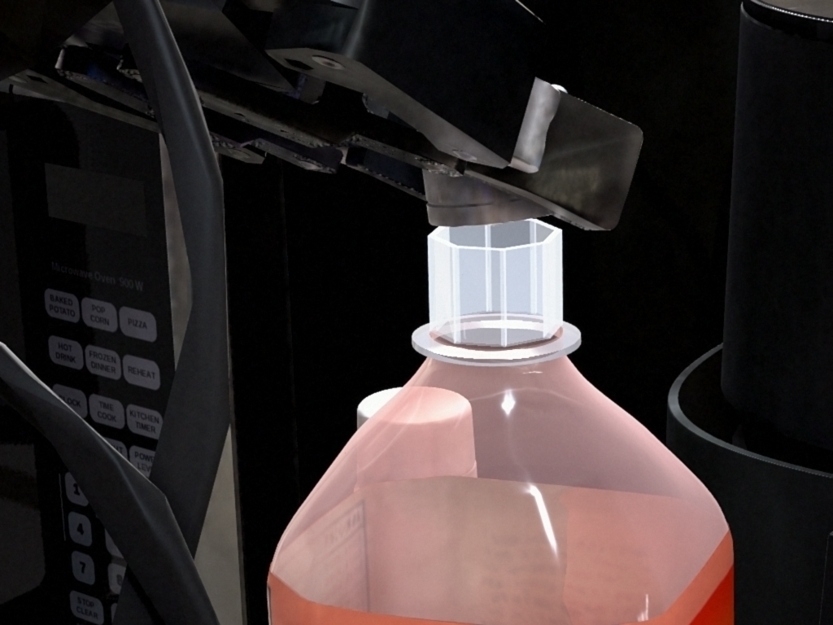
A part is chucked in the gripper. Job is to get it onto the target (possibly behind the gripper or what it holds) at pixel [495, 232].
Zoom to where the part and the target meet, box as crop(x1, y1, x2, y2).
crop(380, 70, 680, 370)
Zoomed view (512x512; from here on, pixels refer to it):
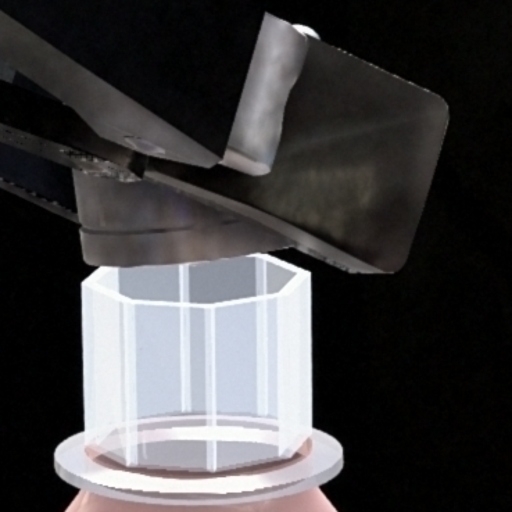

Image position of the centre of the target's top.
[197, 276]

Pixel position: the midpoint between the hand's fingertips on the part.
[316, 188]

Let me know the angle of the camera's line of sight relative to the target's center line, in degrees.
75

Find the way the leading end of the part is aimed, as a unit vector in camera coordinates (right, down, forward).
[0.17, 0.97, 0.16]

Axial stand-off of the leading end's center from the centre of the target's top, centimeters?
0.3 cm

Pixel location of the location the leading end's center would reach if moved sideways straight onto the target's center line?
[197, 251]

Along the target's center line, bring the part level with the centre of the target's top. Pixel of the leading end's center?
[221, 269]

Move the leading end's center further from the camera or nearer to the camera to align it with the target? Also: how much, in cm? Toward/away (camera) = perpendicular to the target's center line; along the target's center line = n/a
0.3 cm nearer

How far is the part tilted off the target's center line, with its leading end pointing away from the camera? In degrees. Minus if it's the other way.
-7

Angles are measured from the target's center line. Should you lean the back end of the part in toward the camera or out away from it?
toward

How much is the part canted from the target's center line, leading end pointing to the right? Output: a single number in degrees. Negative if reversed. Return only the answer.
8
